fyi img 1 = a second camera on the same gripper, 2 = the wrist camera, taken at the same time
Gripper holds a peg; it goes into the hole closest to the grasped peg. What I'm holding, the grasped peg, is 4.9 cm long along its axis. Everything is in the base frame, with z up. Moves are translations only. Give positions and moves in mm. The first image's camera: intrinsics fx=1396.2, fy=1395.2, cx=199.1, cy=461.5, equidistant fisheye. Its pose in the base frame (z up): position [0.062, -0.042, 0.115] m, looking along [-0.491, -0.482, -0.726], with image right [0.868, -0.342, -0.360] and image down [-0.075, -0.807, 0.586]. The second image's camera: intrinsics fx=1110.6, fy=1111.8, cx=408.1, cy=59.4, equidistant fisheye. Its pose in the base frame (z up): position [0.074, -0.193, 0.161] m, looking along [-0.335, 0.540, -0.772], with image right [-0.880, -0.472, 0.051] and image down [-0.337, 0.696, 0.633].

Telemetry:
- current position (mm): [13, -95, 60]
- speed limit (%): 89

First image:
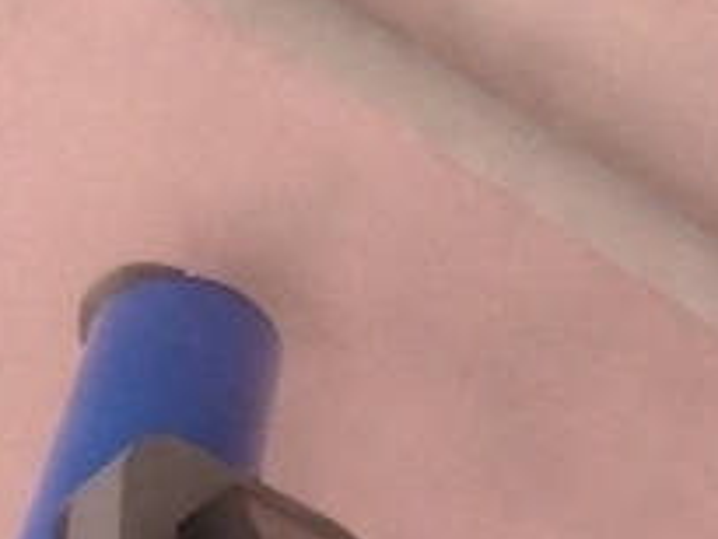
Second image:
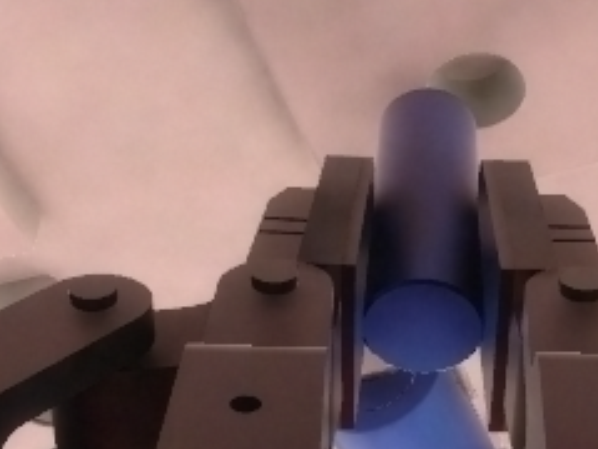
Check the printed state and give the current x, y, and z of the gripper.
[13, -95, 60]
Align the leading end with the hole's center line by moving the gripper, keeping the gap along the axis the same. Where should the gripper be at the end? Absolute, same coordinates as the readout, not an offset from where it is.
[5, -99, 60]
